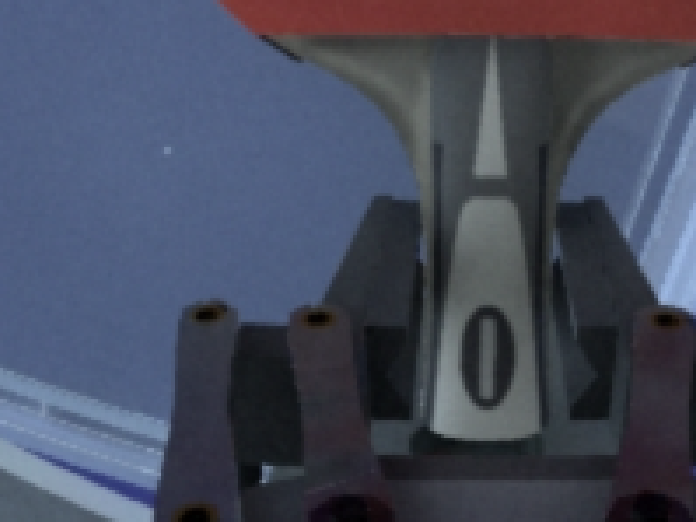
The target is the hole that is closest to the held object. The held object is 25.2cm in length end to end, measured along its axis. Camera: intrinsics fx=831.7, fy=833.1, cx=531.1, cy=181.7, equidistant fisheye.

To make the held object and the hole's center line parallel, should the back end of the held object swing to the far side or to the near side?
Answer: Far side

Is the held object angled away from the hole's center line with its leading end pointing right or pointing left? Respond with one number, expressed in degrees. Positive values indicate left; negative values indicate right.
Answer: 0

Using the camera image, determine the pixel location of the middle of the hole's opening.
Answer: [476, 444]

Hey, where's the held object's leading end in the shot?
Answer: [486, 412]

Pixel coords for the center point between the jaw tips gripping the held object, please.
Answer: [487, 242]

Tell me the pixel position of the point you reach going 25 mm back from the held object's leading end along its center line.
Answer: [487, 334]

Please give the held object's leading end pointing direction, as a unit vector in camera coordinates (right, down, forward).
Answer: [-0.04, 0.92, 0.40]

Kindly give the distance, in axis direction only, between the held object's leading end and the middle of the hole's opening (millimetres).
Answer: 10

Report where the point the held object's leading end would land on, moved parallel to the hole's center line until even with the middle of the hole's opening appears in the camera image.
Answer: [486, 441]

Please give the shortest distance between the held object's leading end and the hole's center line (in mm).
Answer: 3
